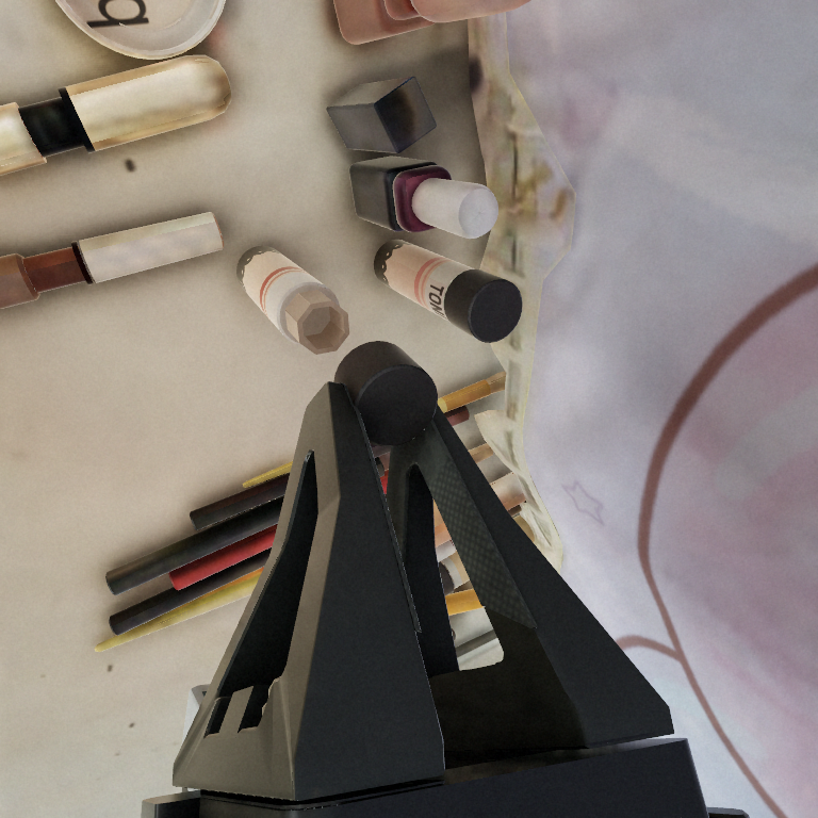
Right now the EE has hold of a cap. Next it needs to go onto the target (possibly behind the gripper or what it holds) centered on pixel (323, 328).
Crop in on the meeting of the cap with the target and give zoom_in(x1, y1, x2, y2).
zoom_in(250, 230, 440, 420)
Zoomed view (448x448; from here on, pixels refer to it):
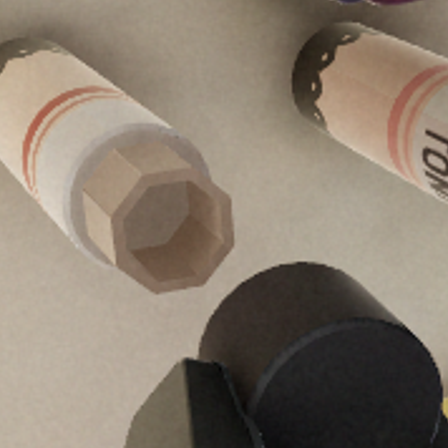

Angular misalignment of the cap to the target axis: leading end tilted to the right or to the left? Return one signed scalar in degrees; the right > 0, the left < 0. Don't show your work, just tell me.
3

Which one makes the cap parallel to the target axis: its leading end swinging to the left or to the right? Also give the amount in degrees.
3° left

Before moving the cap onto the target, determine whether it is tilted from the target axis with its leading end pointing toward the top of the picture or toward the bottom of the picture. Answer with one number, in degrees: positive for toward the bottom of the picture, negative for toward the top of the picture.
-2

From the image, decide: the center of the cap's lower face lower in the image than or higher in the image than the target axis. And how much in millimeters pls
4.7 mm lower

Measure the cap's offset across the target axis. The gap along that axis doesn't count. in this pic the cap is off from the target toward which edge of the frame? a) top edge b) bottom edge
b
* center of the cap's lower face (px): (289, 352)
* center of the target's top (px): (174, 232)
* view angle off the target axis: 25°
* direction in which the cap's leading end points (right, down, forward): [-0.38, -0.43, 0.82]
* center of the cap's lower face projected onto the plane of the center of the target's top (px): (199, 268)
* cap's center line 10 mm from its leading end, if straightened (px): (330, 390)
